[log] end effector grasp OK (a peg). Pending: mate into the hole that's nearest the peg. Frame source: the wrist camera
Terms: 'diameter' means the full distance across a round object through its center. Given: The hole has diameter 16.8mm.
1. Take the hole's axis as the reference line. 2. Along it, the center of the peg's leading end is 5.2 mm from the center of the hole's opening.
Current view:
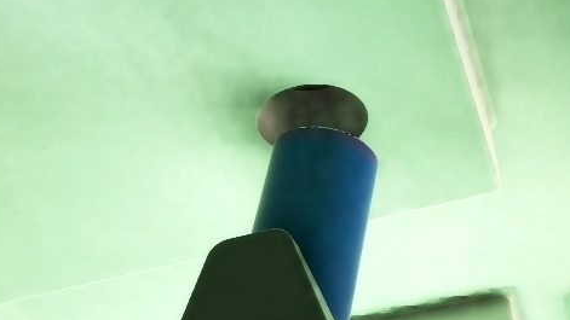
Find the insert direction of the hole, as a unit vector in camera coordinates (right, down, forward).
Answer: [-0.04, -0.82, 0.58]
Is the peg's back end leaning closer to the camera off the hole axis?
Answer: no
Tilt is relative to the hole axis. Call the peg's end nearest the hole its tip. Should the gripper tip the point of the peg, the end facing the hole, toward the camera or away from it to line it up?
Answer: Away from it
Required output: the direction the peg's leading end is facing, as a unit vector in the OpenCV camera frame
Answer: [0.20, -0.85, 0.49]
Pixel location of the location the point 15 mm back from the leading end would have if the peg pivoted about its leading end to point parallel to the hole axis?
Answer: (332, 239)
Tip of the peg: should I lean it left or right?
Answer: Left.
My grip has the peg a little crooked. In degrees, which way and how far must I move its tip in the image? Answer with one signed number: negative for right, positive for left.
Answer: 13.7°
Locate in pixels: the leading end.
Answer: (326, 155)
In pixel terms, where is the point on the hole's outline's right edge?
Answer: (367, 117)
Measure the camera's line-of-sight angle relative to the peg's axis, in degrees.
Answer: 58.2 deg
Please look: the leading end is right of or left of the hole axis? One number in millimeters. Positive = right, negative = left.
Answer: 2
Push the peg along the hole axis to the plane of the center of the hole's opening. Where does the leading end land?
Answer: (324, 128)
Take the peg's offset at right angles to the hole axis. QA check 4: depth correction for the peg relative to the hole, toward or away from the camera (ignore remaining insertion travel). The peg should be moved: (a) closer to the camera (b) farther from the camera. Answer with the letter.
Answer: a
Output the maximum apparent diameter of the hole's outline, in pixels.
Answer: 110 px
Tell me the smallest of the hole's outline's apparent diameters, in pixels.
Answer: 69 px
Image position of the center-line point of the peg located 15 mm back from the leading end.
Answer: (307, 242)
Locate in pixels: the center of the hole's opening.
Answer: (312, 121)
